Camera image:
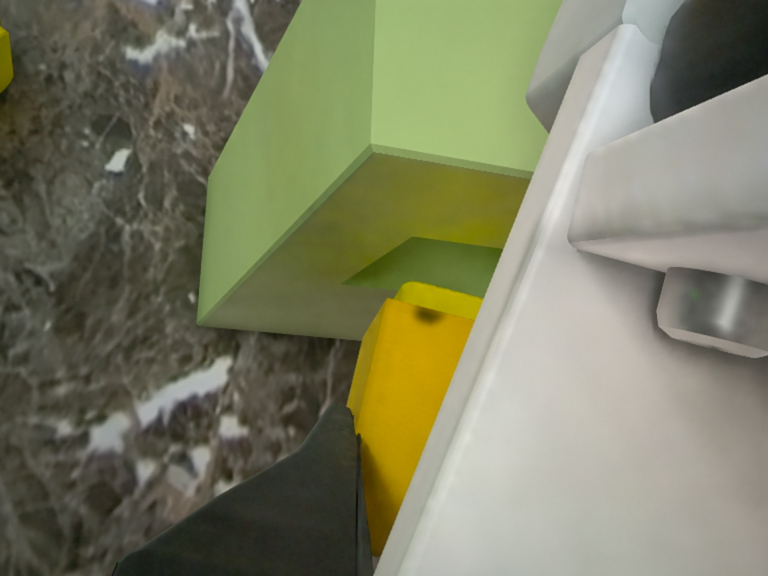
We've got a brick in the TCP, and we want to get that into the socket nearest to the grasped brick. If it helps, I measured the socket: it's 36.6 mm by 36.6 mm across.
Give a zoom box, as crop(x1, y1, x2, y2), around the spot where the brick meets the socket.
crop(290, 10, 740, 460)
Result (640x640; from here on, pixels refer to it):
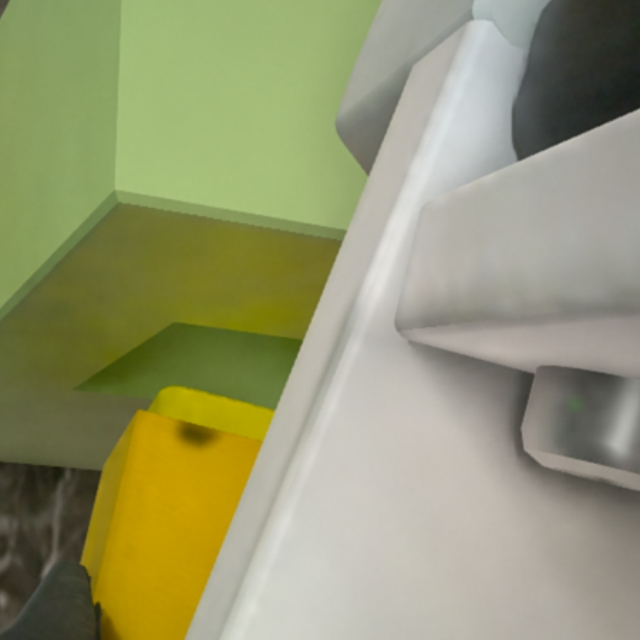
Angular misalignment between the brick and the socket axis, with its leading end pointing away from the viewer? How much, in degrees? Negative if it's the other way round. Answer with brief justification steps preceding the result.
If it were straight, the brick would be seen about 79° from end-on
It's seen about 75° from end-on
Its back end leans 79 - 75 = 4° toward the viewer, so its leading end points away from the viewer
Answer: 4
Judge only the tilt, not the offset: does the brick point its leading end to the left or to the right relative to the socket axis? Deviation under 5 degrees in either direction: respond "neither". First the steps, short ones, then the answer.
Leading end at (250, 435)
10 mm back along its center line: (234, 512)
If it were straight, that would be at (249, 514)
The difference has a component of 15.2 px to the left
At about 8.16 px/mm, that's 15.2 / 8.16 = 1.9 mm
Its back end leans asin(1.9 / 10) = 11° that way, so its leading end points to the right
Answer: Right
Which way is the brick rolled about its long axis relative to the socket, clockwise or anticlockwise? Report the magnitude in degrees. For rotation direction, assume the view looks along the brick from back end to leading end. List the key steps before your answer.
Across its leading end, its midline runs from (147, 408) to (351, 461)
Matched to the socket, that would run from (153, 403) to (341, 465)
So it's rolled about 13° anticlockwise
Answer: 13 degrees anticlockwise
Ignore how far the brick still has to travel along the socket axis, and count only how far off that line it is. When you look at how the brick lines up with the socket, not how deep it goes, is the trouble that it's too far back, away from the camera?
No
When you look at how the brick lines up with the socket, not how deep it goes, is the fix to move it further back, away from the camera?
Yes
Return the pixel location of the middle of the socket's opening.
(250, 376)
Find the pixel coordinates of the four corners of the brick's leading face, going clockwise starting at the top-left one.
(165, 380), (387, 438), (321, 480), (132, 431)
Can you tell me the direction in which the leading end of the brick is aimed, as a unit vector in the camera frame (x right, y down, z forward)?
[0.22, -0.94, 0.27]
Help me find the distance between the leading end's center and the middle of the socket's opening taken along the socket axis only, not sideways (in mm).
8.2
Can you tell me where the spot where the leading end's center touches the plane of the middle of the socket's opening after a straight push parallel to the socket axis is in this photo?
(250, 371)
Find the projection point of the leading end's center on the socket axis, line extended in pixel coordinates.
(250, 438)
